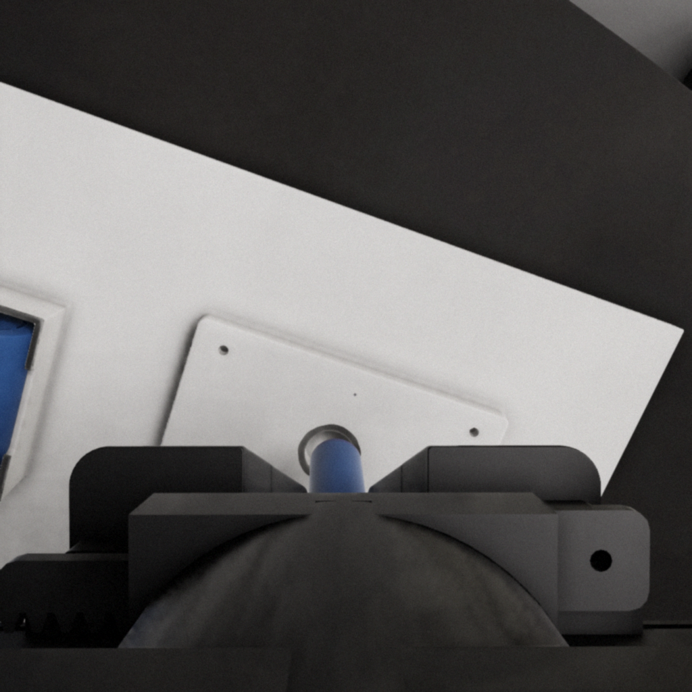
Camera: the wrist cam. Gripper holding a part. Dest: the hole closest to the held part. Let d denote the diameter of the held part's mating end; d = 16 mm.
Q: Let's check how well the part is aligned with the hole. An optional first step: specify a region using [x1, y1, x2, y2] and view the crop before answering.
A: [240, 370, 410, 540]
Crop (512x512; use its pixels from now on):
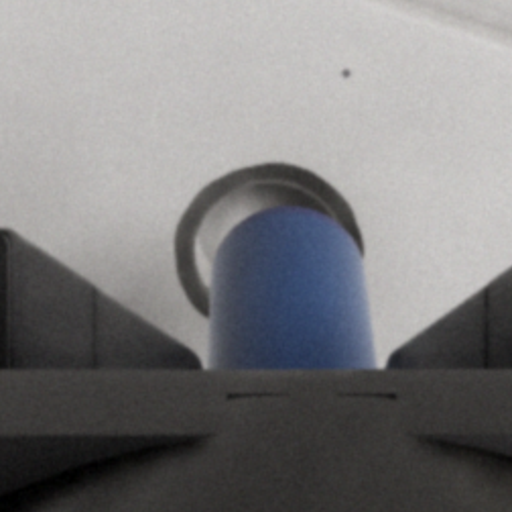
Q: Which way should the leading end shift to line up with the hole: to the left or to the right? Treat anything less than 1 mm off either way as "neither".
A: left
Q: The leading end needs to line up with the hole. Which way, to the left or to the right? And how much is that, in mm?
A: left, 2.1 mm
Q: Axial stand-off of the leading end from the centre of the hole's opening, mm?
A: 22.1 mm
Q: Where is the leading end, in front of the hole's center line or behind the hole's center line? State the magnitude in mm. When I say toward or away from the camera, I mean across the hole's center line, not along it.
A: in front, 7.4 mm
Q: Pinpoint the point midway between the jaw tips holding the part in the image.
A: (307, 416)
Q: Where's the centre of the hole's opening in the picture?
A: (268, 252)
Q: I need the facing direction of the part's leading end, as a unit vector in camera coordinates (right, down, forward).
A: [-0.03, -0.24, 0.97]
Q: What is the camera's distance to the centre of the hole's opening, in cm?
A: 23.1 cm
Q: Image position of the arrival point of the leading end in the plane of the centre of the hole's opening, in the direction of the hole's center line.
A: (285, 192)
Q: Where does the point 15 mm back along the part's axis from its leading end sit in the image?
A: (289, 340)
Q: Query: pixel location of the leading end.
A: (288, 276)
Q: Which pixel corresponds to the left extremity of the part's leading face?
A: (211, 277)
